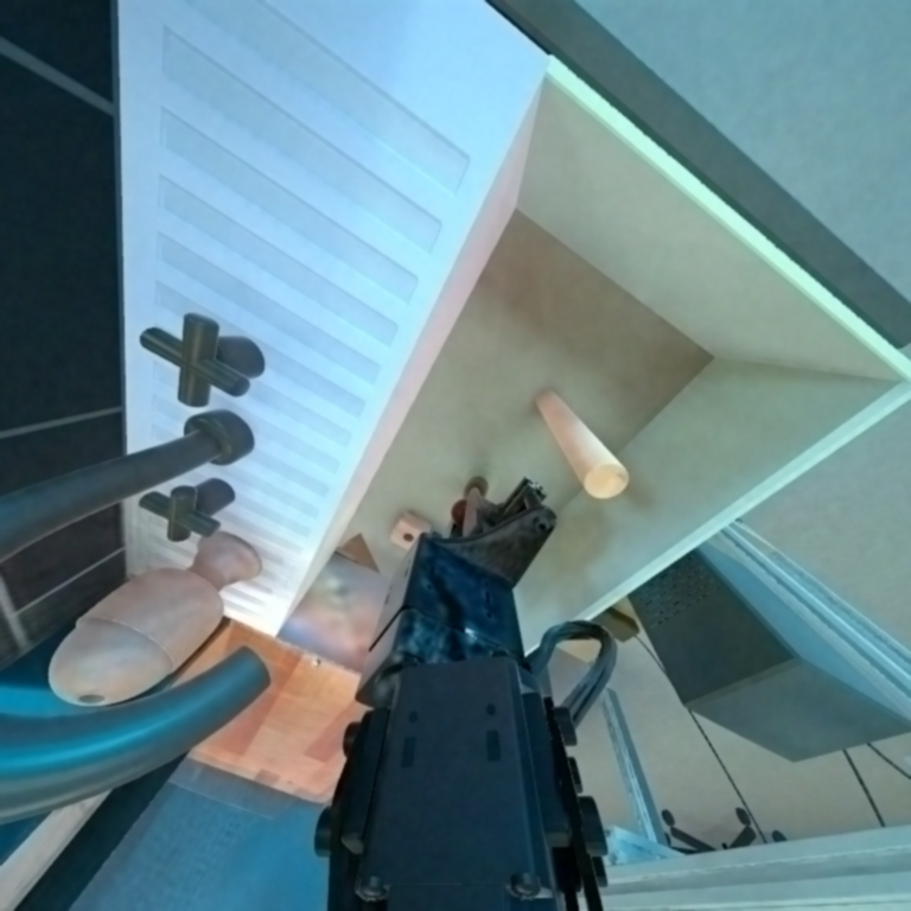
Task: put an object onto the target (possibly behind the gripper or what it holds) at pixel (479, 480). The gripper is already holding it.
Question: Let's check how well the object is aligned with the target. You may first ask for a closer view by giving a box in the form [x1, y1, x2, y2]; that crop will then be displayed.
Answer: [420, 410, 540, 530]
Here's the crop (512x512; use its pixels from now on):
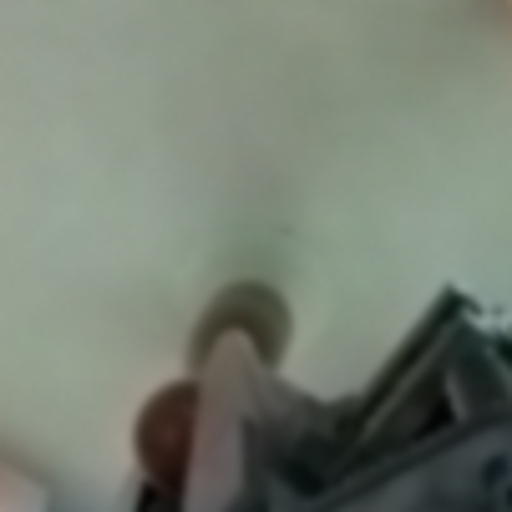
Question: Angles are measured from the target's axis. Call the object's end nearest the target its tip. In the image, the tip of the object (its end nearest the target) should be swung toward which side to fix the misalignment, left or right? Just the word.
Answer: left
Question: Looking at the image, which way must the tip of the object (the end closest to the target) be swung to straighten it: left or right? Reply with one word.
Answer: left
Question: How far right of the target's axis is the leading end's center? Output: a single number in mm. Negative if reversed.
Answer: -0.6
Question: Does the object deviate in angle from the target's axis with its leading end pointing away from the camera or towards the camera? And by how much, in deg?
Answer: Away, 15°
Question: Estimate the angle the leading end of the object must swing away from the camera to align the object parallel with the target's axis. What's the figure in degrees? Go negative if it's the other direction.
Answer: -15
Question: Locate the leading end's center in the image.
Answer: (250,318)
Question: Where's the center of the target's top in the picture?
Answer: (254,298)
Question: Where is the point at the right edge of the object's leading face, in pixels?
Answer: (293,323)
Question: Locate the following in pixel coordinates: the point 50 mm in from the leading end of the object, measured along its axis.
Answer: (205,407)
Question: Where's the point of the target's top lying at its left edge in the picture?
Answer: (172,292)
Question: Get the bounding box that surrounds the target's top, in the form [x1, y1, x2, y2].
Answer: [172, 225, 337, 367]
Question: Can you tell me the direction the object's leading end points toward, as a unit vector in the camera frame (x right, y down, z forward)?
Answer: [0.23, -0.18, 0.96]
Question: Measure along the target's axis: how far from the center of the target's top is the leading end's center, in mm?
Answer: 8.0 mm
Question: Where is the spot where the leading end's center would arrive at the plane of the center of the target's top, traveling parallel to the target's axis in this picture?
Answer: (252,298)
